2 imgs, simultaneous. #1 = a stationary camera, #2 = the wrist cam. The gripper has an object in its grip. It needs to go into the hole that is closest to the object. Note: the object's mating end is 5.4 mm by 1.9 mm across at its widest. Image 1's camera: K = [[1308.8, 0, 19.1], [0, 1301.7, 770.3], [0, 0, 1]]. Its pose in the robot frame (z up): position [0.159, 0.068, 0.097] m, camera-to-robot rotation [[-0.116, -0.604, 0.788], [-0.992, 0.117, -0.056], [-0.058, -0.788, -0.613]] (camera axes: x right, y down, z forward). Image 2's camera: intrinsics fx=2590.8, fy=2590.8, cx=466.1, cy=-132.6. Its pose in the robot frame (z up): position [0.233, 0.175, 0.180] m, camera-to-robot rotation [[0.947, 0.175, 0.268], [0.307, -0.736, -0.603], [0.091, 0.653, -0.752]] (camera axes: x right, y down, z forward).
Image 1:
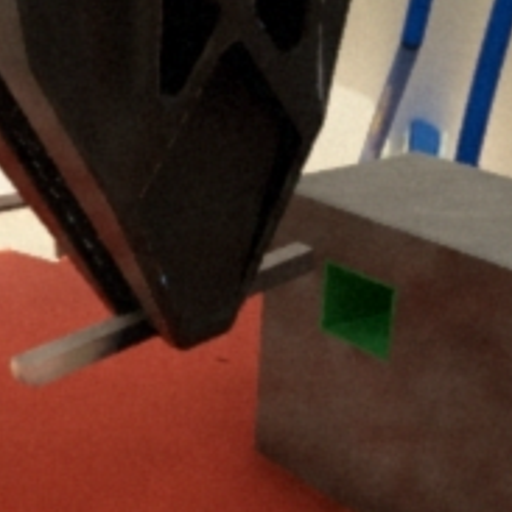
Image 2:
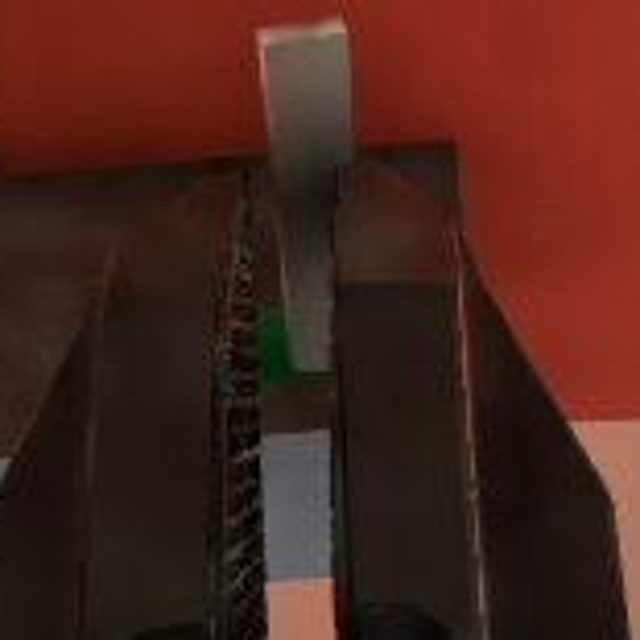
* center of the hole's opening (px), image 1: (356, 309)
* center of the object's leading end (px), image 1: (312, 252)
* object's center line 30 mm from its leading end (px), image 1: (29, 368)
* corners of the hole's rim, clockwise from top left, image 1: (327, 263), (393, 289), (385, 357), (322, 328)
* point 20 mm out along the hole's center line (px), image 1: (172, 353)
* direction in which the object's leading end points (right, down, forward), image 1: [0.88, -0.42, 0.20]
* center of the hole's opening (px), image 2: (275, 345)
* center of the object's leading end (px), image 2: (330, 369)
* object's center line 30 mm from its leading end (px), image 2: (309, 41)
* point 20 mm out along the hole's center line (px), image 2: (256, 168)
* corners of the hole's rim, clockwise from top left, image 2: (210, 318), (337, 308), (341, 372), (212, 384)
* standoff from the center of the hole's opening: 2.5 mm
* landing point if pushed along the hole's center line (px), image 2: (332, 390)
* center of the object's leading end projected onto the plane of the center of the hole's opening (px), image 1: (334, 247)
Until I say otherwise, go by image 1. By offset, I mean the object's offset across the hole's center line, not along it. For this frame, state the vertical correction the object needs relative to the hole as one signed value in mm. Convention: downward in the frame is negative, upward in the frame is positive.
-5.9 mm
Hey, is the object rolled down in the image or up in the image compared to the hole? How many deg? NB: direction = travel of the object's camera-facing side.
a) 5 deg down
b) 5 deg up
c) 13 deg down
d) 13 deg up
d
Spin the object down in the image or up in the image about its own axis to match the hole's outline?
down
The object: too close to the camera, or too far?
Too far
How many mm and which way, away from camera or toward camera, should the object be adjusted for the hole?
2.0 mm toward the camera.
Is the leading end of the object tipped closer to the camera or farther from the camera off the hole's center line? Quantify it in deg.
closer, 4 deg
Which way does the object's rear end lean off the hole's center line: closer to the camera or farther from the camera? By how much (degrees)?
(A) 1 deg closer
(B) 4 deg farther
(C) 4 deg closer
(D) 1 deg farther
B
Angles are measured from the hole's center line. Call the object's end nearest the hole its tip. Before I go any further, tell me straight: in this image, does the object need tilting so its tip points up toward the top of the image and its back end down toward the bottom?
No
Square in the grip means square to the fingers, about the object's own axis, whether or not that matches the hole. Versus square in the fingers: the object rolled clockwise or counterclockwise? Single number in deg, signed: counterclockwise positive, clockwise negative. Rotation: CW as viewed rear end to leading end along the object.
14
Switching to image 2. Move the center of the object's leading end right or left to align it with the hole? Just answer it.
left
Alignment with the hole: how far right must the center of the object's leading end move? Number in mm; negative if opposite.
-3.9
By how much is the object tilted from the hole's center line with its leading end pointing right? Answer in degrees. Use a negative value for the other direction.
-1
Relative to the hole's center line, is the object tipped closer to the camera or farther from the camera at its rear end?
farther
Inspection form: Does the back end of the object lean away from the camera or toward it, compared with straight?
The back end leans 9° away from the camera.
